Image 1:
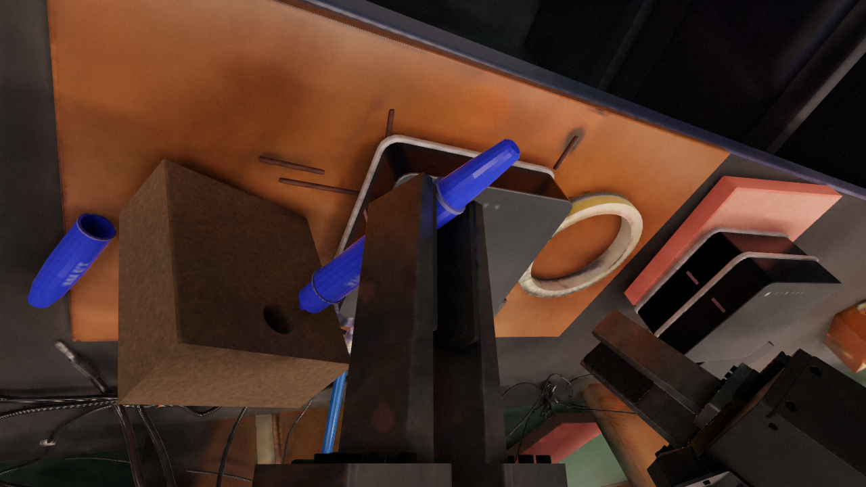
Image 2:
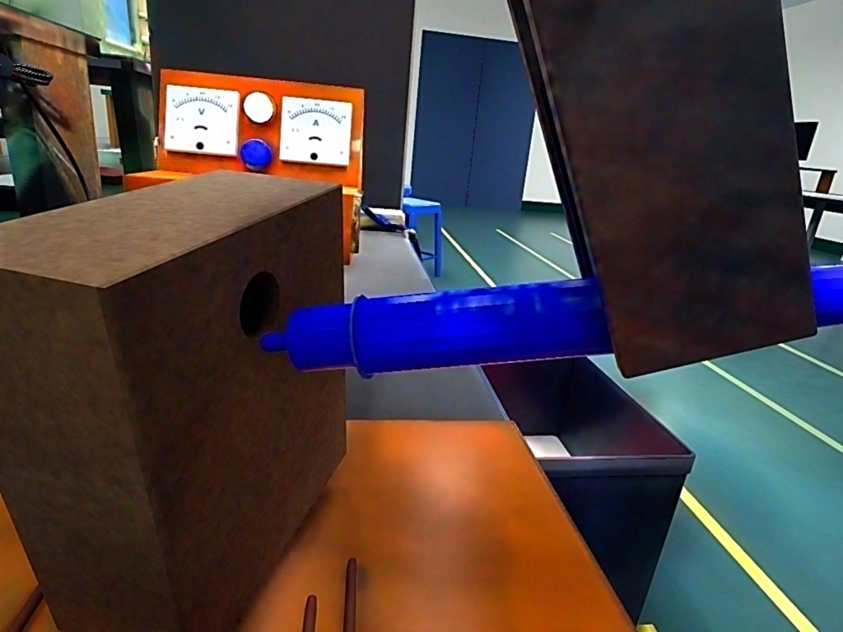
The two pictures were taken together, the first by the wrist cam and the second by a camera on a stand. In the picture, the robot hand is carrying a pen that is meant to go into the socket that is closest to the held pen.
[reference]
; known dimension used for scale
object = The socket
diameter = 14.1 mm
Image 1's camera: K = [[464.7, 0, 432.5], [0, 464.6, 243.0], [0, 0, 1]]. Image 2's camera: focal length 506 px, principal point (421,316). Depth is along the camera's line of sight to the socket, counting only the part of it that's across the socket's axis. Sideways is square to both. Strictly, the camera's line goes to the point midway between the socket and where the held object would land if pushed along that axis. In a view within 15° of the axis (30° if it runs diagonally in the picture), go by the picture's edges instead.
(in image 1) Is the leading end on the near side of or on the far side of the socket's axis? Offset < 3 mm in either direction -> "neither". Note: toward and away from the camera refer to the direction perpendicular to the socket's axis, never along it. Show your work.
Image 1: leading end at (301,307), socket at (279,318)
Image 2: leading end at (261,343), socket at (260,305)
Let g be the gap along the axis, d the offset away from image 1's camera, and s the offset downward in image 1
s ≈ 2.6 mm
In image 1 it looks 8.9 mm out along the axis: 0.79 g + 0.62 d - 0.01 s = 8.9
In image 2 it looks 7.1 mm across the axis (down is positive): 0.95 d - 0.32 s = 7.1
Solving: g = 4.7 mm, d = 8.3 mm
So: Far side
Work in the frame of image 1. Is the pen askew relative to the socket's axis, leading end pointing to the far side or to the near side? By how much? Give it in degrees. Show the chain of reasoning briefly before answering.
If it were straight, the pen would be seen about 54° from end-on
It's seen about 39° from end-on
Its tail end leans 54 - 39 = 15° to the near side, so its leading end points to the far side
So: Far side, 15°
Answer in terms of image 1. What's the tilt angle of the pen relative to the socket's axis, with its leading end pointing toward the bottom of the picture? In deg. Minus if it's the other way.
-3
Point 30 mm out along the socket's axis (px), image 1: (329,273)
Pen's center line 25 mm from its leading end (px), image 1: (336,281)
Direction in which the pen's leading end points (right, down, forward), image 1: [-0.69, 0.47, 0.55]
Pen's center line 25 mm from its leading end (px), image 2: (388,331)
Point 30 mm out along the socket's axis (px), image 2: (401,332)
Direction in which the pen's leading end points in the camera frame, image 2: [-0.98, 0.10, 0.19]
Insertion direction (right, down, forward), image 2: [-0.96, -0.17, 0.24]
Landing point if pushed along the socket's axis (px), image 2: (239,339)
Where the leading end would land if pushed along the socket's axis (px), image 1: (293,314)
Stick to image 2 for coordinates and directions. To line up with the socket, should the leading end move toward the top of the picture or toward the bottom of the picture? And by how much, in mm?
Up, 7.3 mm
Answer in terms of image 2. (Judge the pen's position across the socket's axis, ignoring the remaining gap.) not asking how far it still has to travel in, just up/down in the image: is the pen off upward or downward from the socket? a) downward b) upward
a
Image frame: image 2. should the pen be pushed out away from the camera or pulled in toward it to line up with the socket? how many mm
pushed out away from the camera, 4.9 mm
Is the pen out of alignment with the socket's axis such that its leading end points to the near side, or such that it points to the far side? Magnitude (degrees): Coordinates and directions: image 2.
Near side, 1°
